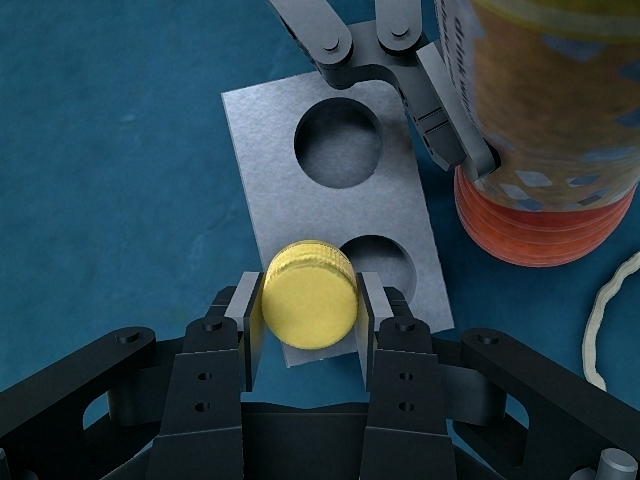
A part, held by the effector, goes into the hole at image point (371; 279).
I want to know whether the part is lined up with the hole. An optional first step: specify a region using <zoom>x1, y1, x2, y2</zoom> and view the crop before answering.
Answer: <zoom>120, 80, 500, 460</zoom>
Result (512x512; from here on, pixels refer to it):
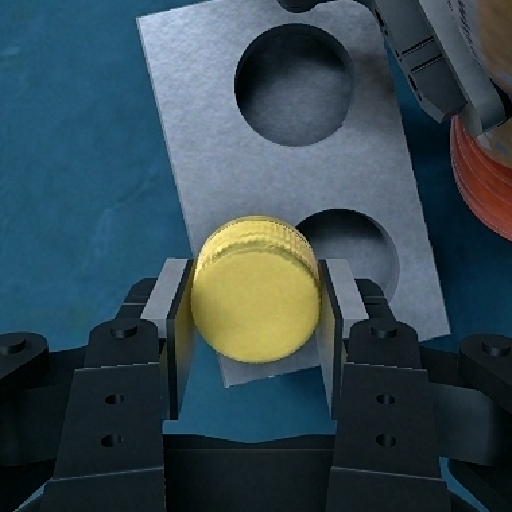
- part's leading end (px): (256, 273)
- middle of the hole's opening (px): (338, 269)
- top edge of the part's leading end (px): (256, 215)
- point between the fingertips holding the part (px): (256, 306)
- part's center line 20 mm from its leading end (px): (256, 306)
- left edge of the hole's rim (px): (277, 269)
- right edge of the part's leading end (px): (316, 273)
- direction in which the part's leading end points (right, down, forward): [-0.01, -0.29, 0.96]
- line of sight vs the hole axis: 9°
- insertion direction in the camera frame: [-0.01, -0.02, 1.00]

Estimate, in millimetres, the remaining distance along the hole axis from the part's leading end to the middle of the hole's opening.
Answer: Unclear when looking along the axis: roughly 0 to 16 mm. A side view would help.
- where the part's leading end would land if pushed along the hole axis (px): (257, 268)
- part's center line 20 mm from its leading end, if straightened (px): (255, 283)

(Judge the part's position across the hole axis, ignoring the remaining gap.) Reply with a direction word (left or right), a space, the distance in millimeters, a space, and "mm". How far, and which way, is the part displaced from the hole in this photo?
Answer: left 22.2 mm

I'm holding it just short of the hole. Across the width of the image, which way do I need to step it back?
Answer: To the right.

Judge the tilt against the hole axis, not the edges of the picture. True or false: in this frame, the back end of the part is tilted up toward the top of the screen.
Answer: False

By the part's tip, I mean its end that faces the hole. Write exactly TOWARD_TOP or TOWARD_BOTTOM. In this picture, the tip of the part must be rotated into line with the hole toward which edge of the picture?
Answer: TOWARD_BOTTOM

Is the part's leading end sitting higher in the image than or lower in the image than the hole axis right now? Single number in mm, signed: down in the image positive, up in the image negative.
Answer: -0.3
